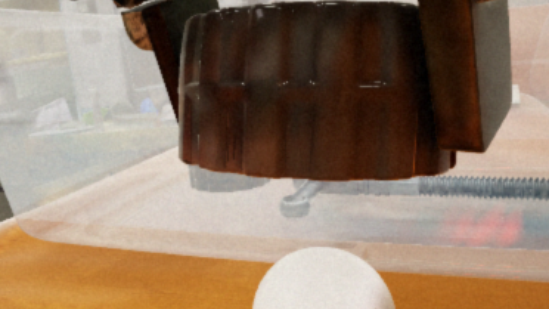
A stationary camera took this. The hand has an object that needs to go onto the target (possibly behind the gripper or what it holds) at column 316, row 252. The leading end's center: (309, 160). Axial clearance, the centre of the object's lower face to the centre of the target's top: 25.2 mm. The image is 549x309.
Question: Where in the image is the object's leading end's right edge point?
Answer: (450, 165)
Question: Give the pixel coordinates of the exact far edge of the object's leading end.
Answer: (307, 147)
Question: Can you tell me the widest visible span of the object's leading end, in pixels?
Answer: 277 px
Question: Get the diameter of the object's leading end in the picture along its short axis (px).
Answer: 36 px
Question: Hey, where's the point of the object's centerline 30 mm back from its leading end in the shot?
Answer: (314, 27)
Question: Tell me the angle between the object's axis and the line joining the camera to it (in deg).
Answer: 83 degrees
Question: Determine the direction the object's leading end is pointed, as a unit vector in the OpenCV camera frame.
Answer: [-0.01, 0.99, 0.15]
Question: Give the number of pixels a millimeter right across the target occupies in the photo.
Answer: 4.0
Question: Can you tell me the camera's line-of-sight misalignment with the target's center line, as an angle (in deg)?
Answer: 69 degrees
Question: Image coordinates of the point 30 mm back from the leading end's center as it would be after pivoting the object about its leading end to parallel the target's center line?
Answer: (297, 28)
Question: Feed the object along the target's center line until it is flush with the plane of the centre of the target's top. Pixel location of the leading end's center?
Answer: (319, 263)
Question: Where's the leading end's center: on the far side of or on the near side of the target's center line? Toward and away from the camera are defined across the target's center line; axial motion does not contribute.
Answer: Near side
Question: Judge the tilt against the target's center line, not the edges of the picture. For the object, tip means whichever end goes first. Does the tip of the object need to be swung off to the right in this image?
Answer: Yes.
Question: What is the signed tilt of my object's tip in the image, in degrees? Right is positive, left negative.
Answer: -7°
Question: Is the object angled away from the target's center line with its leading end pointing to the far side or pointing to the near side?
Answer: Near side
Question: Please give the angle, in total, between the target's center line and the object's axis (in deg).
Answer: 8 degrees
